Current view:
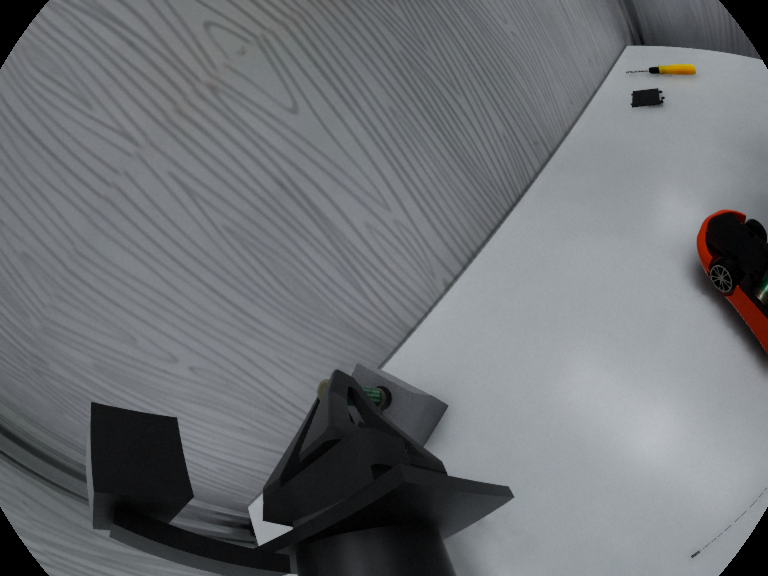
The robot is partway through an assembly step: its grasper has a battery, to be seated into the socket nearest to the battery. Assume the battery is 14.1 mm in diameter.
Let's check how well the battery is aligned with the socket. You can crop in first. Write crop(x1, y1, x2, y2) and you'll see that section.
crop(310, 350, 410, 450)
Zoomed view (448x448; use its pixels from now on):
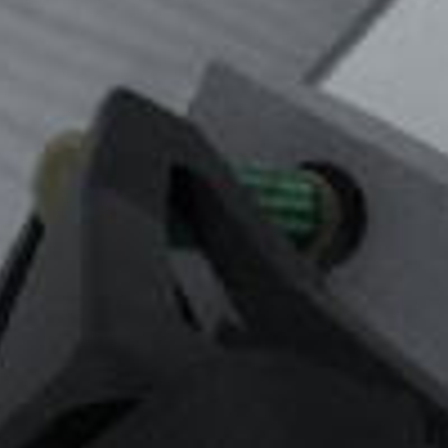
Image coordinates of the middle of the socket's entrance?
[314, 217]
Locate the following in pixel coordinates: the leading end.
[304, 216]
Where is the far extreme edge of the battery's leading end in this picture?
[268, 212]
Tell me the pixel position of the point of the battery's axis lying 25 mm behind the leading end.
[194, 202]
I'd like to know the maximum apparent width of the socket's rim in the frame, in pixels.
112
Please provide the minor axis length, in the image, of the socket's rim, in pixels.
102
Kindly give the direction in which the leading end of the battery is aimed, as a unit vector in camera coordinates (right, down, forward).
[0.59, 0.35, 0.73]
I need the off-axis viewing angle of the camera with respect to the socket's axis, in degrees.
26.3
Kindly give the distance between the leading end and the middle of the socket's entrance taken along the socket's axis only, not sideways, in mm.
3.7
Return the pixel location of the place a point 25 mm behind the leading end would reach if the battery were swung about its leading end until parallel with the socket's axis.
[221, 207]
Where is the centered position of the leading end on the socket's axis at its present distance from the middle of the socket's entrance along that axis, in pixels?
[303, 216]
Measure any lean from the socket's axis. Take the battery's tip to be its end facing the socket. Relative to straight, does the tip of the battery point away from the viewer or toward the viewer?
toward
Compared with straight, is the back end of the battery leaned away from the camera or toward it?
Away from the camera
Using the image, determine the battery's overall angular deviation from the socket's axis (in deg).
10.7
